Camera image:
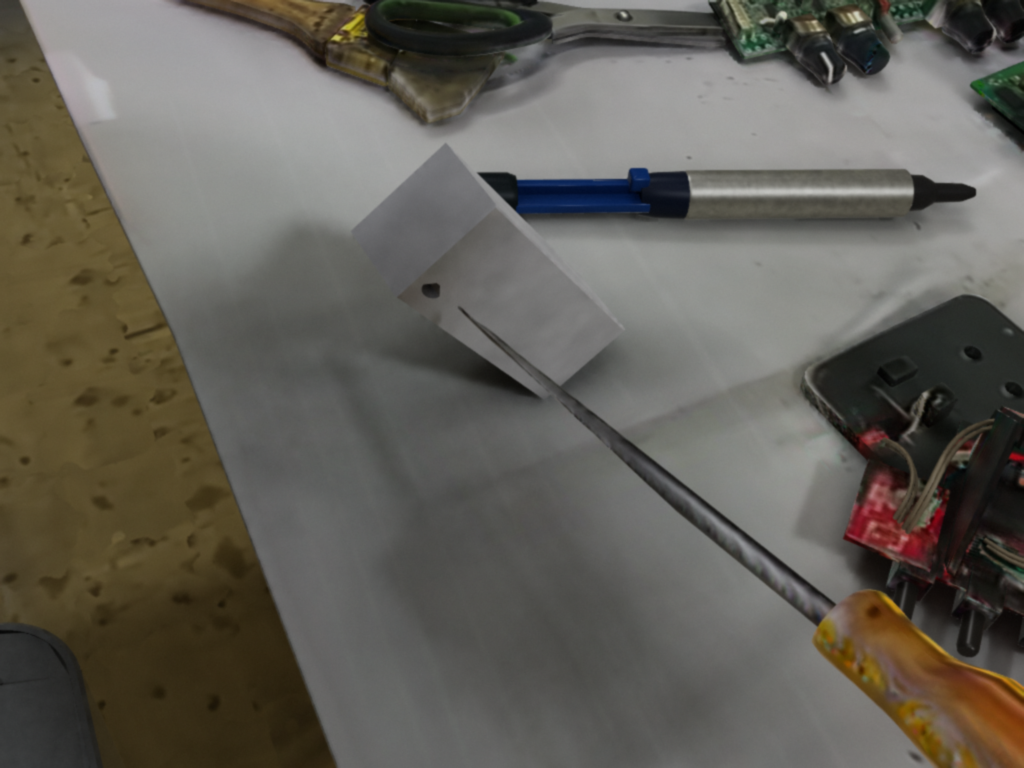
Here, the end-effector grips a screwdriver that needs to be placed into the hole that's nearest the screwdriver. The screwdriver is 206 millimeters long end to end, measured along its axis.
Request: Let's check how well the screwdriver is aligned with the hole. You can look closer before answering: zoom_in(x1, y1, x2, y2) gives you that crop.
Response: zoom_in(380, 280, 510, 410)
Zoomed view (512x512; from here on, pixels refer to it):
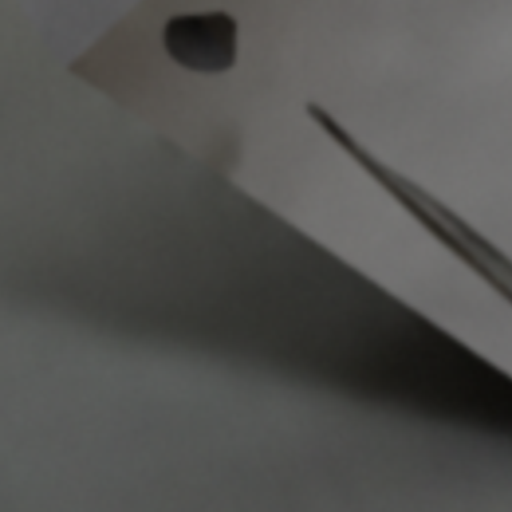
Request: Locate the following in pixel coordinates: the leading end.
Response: (316, 113)
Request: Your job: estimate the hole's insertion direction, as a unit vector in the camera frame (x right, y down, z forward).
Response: [-0.51, -0.70, 0.50]
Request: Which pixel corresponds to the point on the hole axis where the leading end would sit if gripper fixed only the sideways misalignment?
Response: (270, 131)
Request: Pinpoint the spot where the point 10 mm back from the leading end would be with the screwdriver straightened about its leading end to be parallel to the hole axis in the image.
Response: (395, 221)
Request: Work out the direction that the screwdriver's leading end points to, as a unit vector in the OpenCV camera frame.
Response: [-0.53, -0.48, 0.70]
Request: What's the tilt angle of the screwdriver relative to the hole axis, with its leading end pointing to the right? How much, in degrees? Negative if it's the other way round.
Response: -8
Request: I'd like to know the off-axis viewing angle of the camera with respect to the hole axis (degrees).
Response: 54
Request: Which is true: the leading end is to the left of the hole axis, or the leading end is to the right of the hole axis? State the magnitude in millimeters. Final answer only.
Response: 3.0 mm right
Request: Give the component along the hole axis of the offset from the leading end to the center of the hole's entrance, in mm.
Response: 8.7
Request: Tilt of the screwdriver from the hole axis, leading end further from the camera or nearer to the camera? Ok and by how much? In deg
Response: 15 degrees further
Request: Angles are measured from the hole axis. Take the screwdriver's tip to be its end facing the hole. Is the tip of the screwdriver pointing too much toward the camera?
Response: No
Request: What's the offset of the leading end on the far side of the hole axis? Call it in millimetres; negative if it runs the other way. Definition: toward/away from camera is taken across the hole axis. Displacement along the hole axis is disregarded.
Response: 1.4
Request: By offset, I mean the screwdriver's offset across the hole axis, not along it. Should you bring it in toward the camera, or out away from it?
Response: In toward the camera
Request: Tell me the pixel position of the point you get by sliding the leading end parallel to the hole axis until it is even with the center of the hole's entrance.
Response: (250, 22)
